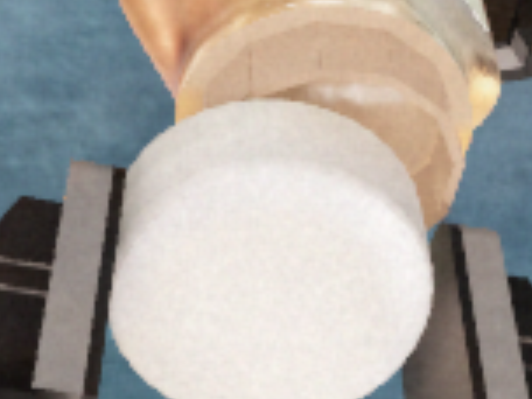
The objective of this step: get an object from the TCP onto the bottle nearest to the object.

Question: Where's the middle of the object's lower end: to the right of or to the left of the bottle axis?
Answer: left

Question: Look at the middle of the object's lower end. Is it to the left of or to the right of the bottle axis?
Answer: left

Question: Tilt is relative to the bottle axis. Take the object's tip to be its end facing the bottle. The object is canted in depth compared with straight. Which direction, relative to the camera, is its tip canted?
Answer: Away from the camera

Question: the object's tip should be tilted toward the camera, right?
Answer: yes

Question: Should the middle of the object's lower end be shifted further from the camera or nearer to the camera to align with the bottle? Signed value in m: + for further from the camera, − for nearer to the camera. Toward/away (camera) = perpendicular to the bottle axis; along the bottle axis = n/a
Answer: -0.005
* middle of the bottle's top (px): (329, 177)
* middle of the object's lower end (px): (266, 231)
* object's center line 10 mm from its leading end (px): (269, 278)
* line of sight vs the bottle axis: 42 deg
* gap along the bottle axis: 0.005 m
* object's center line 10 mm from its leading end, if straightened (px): (268, 286)
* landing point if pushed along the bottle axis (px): (265, 205)
